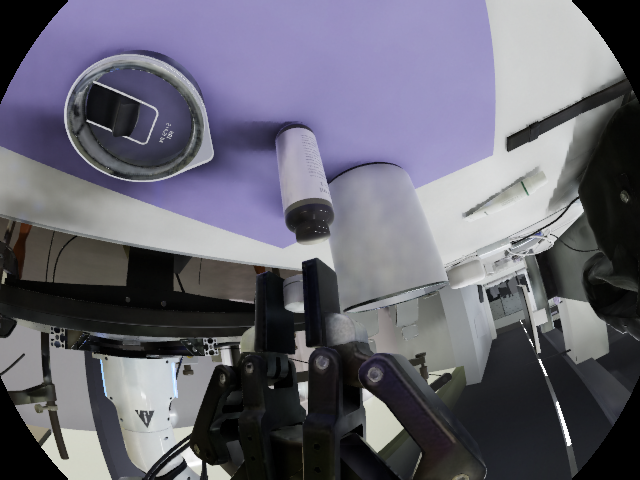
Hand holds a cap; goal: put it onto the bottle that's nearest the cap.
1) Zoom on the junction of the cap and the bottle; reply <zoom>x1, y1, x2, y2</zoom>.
<zoom>260, 210, 360, 310</zoom>
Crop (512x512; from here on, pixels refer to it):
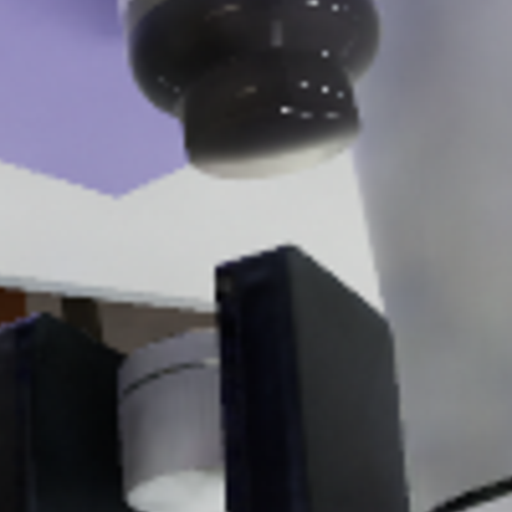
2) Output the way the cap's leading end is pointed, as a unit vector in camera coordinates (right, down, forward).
[-0.08, -0.84, 0.53]
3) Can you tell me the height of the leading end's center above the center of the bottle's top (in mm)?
15.6 mm
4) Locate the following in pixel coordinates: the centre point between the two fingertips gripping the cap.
(184, 326)
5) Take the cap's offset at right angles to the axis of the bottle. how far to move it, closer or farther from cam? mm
closer, 17.3 mm
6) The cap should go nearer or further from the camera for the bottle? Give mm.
Nearer, 17.3 mm.
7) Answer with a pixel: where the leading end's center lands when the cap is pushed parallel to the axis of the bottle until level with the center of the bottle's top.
(204, 223)
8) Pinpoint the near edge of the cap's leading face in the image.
(218, 325)
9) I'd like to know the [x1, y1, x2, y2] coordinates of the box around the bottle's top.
[187, 103, 360, 180]
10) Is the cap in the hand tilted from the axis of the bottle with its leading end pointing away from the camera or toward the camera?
Away
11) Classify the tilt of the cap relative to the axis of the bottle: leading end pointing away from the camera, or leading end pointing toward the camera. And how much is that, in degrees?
Away, 9.0 deg
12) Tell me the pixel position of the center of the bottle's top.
(273, 143)
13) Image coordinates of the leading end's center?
(228, 370)
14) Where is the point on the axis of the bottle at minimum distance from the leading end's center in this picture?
(304, 308)
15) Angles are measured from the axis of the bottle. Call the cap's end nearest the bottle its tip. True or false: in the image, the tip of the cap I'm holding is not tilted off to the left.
True
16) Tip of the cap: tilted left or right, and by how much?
Right by 5.2°
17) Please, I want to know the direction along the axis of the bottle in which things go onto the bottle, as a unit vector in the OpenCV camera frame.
[-0.18, -0.90, 0.39]
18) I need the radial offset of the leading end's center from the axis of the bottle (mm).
19.0 mm
